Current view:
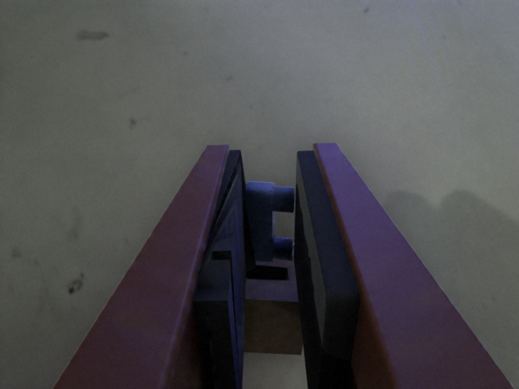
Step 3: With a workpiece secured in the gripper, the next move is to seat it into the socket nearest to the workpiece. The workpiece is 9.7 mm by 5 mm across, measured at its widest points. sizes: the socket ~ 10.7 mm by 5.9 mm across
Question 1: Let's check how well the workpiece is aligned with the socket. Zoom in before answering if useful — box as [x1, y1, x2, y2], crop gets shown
[120, 80, 360, 320]
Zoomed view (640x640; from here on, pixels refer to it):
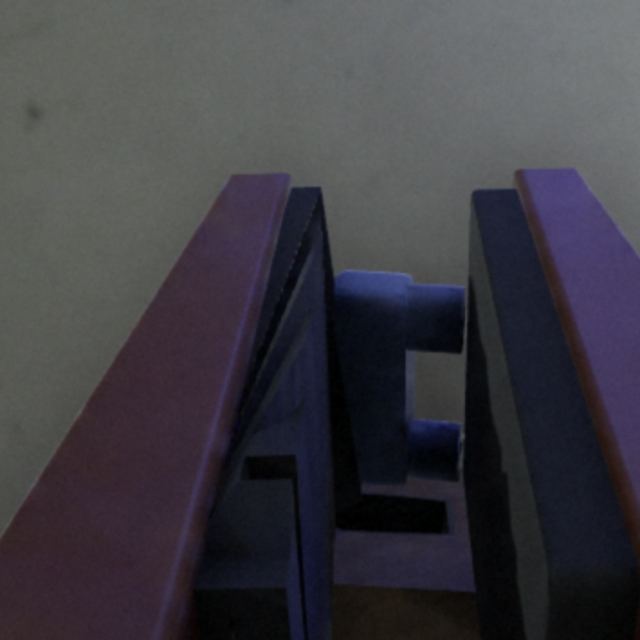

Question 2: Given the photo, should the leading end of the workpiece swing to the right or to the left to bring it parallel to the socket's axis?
Left

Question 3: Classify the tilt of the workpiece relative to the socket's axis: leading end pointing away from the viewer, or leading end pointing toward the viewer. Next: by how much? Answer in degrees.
Away, 11.8°

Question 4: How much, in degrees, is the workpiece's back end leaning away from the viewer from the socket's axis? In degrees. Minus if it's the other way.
-11.8

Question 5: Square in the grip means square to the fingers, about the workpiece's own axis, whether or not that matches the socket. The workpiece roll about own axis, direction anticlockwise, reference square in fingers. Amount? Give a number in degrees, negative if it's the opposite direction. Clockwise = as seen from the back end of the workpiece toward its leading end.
-8.3

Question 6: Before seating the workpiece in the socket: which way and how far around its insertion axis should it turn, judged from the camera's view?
counterclockwise 9.7°

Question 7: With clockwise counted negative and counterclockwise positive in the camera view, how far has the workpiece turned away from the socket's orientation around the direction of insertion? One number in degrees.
-9.7°

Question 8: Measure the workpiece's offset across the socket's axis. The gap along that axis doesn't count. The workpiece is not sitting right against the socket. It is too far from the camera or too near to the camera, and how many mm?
Too near to the camera, by 8 mm.

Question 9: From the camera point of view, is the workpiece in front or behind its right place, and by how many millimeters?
In front, 8 mm
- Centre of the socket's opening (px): (390, 513)
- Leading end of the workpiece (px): (399, 474)
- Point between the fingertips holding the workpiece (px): (404, 343)
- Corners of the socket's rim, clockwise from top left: (334, 492), (445, 498), (450, 536), (332, 529)
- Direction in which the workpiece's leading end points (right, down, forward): [0.03, 0.84, 0.54]
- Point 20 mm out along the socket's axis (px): (411, 315)
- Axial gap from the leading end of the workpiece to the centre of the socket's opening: 9 mm
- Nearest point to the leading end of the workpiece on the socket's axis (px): (399, 428)
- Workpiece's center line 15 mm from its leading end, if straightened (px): (418, 304)
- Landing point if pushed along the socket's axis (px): (390, 565)
